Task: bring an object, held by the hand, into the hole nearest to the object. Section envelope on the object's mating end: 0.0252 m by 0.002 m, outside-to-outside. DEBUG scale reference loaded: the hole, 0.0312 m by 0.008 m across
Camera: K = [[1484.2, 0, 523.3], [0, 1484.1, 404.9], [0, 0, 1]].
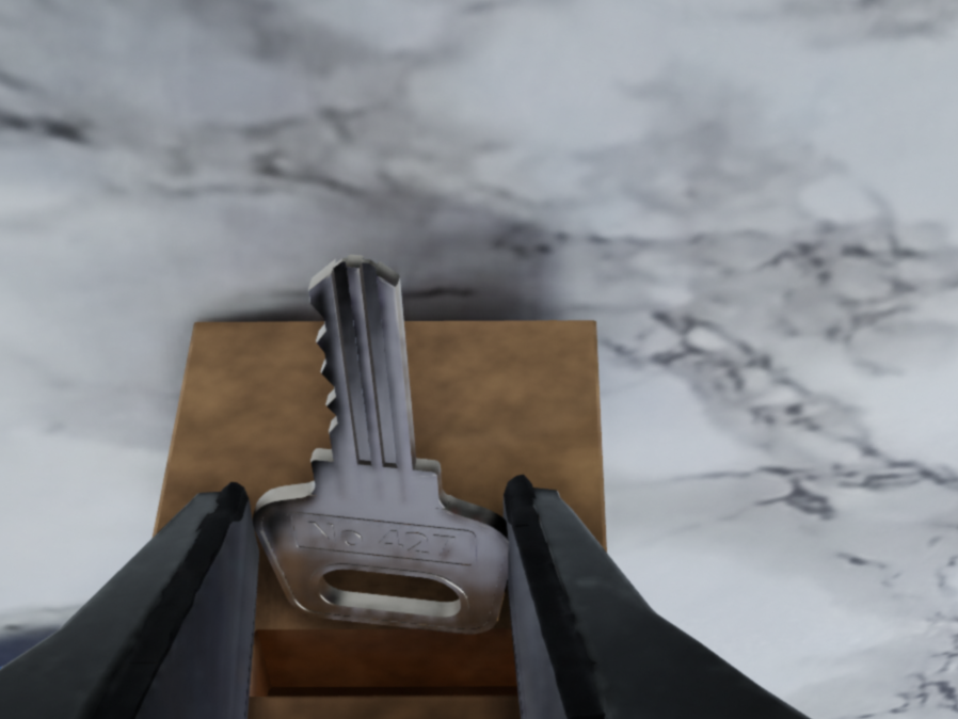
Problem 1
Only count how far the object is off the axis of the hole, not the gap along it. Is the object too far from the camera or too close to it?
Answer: Too far from the camera, by 4.0 mm.

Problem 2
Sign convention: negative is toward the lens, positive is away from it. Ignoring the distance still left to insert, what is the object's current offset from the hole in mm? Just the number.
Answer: 4.0

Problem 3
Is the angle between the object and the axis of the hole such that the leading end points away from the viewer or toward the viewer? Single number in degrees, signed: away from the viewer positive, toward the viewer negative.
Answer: -1.4

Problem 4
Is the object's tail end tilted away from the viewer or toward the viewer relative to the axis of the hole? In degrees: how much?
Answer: 1.4° away

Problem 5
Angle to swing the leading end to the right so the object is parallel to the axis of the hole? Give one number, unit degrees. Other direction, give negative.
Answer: +0.3

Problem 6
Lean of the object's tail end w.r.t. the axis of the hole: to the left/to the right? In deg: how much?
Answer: 0.3° right

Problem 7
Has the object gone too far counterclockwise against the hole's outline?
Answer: No

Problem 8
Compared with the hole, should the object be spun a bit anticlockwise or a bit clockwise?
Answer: anticlockwise

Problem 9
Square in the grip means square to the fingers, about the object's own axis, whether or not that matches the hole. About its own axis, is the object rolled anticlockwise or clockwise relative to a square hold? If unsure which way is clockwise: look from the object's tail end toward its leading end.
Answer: Clockwise
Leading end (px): (394, 619)
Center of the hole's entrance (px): (396, 662)
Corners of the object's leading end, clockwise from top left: (300, 600), (494, 622), (491, 638), (295, 616)
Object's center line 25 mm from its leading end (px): (376, 469)
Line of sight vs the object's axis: 33.9°
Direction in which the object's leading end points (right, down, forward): [0.00, 0.67, 0.75]
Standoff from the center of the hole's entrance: 0.0019 m
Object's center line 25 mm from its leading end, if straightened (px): (375, 474)
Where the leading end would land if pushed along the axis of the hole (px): (396, 629)
